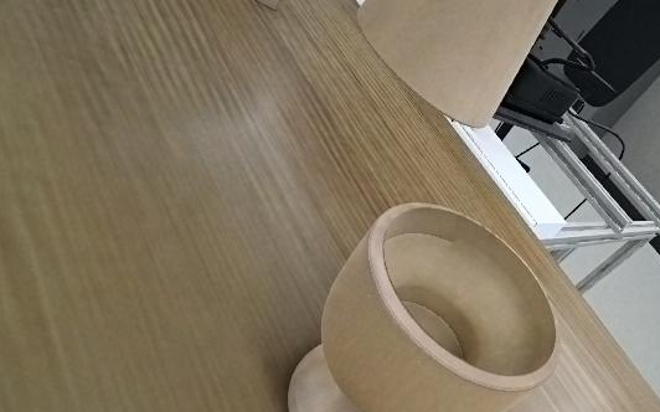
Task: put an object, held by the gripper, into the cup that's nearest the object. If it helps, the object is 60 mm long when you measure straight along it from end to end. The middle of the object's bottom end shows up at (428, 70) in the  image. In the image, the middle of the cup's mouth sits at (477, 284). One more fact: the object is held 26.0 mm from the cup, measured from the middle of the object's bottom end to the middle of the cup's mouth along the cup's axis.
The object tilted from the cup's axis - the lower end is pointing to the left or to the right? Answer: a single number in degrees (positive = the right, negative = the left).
-4

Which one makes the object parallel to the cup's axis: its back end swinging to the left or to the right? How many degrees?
left, 4°

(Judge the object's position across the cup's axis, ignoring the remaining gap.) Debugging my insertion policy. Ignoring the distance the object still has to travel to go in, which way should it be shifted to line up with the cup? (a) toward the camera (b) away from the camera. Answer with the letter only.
a

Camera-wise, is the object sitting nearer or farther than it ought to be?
farther
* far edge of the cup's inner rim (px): (495, 238)
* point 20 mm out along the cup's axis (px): (541, 217)
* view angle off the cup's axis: 56°
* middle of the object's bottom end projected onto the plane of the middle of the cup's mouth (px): (362, 190)
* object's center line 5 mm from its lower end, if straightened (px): (444, 40)
